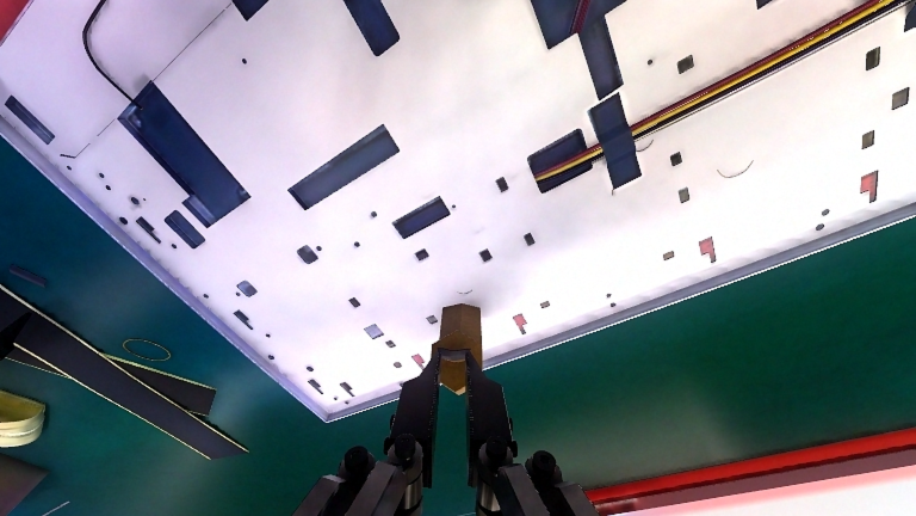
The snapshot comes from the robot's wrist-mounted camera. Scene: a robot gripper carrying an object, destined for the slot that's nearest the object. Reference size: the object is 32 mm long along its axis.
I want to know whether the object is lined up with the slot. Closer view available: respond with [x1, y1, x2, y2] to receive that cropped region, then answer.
[390, 290, 510, 410]
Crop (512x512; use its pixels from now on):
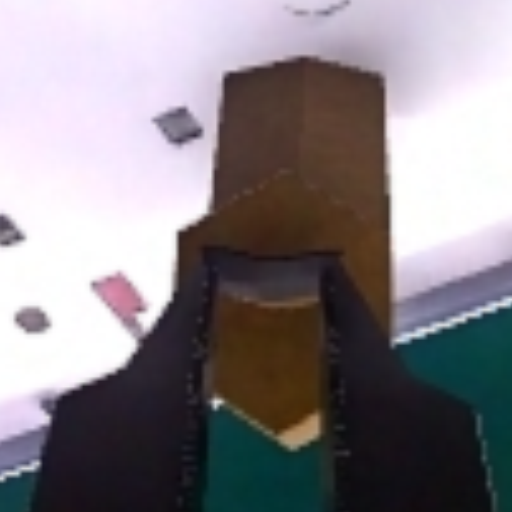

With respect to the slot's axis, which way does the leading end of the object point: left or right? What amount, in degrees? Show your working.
Leading end at (267, 296)
30 mm back along its center line: (272, 256)
If it were straight, that would be at (243, 251)
The difference has a component of 28.4 px right
At about 9.26 px/mm, that's 28.4 / 9.26 = 3.1 mm
Its back end leans asin(3.1 / 30) = 6° that way, so its leading end points left
Answer: Left, 6 deg

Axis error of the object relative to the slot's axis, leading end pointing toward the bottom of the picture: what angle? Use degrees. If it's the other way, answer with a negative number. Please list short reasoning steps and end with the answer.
Leading end at (267, 296)
30 mm back along its center line: (272, 256)
If it were straight, that would be at (243, 251)
The difference has a component of 4.6 px toward the bottom of the picture
At about 9.62 px/mm, that's 4.6 / 9.62 = 0.5 mm
Its back end leans asin(0.5 / 30) = 1° that way, so its leading end points toward the top of the picture
Answer: -1

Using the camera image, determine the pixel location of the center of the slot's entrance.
(281, 298)

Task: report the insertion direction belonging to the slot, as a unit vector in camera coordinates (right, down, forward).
[0.07, 0.45, 0.89]

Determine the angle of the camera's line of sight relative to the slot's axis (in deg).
10 deg

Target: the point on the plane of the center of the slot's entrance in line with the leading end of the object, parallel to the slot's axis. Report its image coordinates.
(269, 299)
